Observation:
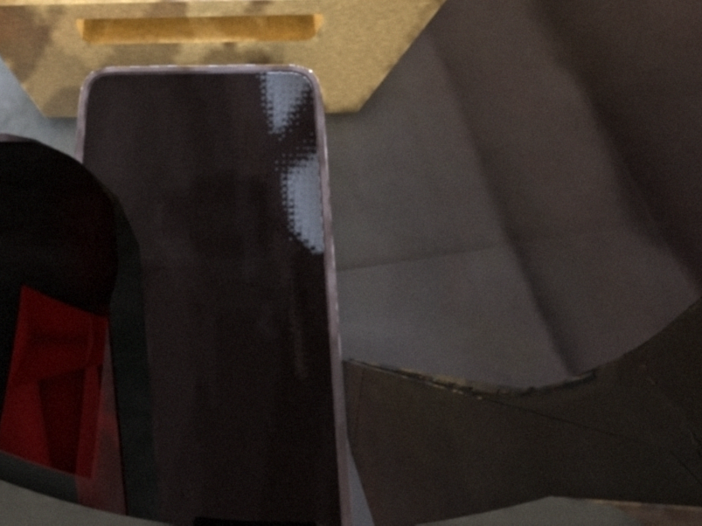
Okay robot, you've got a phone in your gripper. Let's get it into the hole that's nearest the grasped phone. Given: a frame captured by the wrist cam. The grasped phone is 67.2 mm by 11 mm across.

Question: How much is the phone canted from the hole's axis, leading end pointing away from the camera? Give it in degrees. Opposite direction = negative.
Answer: -5
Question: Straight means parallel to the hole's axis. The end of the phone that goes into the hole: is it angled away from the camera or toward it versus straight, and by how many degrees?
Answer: Toward the camera, 5°
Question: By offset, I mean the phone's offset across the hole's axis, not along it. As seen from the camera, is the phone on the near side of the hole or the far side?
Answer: far
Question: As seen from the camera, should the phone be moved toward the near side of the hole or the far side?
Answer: near
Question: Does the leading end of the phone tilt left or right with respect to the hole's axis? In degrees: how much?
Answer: right, 1 degree
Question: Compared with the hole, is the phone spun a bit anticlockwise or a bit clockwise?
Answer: anticlockwise
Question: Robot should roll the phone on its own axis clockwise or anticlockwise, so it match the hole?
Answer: clockwise
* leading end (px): [198, 70]
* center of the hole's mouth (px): [197, 30]
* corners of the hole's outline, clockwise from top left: [74, 19], [325, 14], [313, 40], [84, 44]
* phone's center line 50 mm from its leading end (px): [197, 249]
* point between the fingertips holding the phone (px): [195, 345]
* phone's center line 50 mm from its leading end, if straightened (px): [201, 248]
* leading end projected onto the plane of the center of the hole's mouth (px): [198, 33]
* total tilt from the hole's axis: 5 degrees
